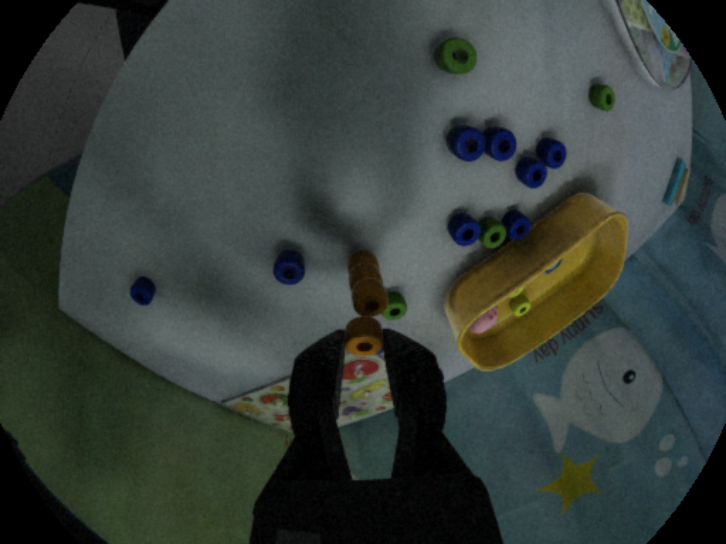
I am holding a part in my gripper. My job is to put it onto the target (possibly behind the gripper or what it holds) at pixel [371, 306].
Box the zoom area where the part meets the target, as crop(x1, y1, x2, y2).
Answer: crop(290, 230, 440, 380)
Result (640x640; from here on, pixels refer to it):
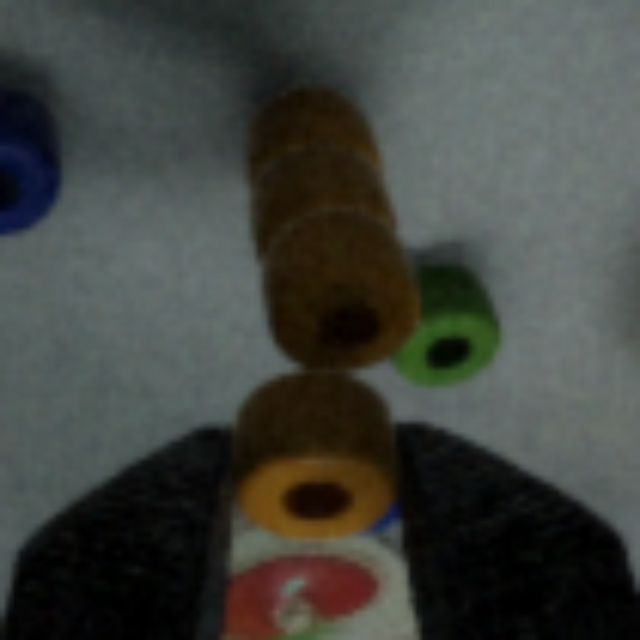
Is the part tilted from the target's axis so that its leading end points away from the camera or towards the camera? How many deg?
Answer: away, 1 degree
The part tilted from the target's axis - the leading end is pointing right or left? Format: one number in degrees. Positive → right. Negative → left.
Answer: 7
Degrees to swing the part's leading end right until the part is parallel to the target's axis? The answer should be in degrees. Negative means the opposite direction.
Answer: -7
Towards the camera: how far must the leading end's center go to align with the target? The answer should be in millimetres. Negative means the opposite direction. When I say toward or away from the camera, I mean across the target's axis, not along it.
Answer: 7.5
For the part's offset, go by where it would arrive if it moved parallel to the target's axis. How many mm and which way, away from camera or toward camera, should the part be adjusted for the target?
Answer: 7.5 mm toward the camera.
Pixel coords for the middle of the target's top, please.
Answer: [348, 328]
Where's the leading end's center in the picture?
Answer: [313, 413]
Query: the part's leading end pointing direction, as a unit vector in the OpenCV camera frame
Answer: [-0.03, -0.63, 0.77]
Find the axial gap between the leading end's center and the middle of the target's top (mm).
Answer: 11.4 mm
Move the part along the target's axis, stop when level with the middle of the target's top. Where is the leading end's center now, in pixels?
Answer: [303, 366]
